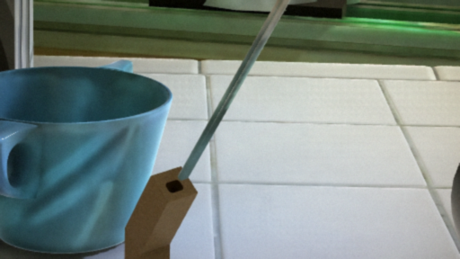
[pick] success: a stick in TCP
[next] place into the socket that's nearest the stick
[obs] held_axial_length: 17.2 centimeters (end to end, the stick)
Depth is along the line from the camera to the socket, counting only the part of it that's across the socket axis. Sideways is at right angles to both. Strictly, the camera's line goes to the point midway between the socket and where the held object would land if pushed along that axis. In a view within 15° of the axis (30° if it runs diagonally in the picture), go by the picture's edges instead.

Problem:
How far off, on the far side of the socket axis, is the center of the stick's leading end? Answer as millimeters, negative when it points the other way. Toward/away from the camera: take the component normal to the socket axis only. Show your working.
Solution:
Leading end at x=183, y=176, socket at x=174, y=186
Gap along the axis ≈ 9.4 mm
Pushed straight in, it lands at x=175, y=190
Its miss has a component of 2.9 px closer to the camera
Scale that way ≈ 1.97 px/mm
Offset = 2.9 / 1.97 = 1.5 mm
Answer: -1.5
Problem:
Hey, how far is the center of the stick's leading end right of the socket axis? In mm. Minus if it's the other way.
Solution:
1.2
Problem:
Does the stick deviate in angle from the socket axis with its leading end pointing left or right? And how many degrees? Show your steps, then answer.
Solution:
Leading end at x=183, y=176
50 mm back along its center line: x=226, y=100
If it were straight, that would be at x=224, y=98
The difference has a component of 2.9 px right
At about 2.75 px/mm, that's 2.9 / 2.75 = 1.1 mm
Its back end leans asin(1.1 / 50) = 1° that way, so its leading end points left
Answer: 1 degree left
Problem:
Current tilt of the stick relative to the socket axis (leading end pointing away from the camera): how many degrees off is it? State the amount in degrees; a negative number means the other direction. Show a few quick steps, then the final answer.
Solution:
Leading end at x=183, y=176
50 mm back along its center line: x=226, y=100
If it were straight, that would be at x=224, y=98
The difference has a component of 0.4 px closer to the camera
At about 2.0 px/mm, that's 0.4 / 2.0 = 0.2 mm
Its back end leans asin(0.2 / 50) = 0° that way
Answer: 0
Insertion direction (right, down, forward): [-0.32, 0.59, 0.74]
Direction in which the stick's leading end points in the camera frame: [-0.34, 0.58, 0.74]
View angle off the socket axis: 39 degrees
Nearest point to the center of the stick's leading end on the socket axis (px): x=181, y=172
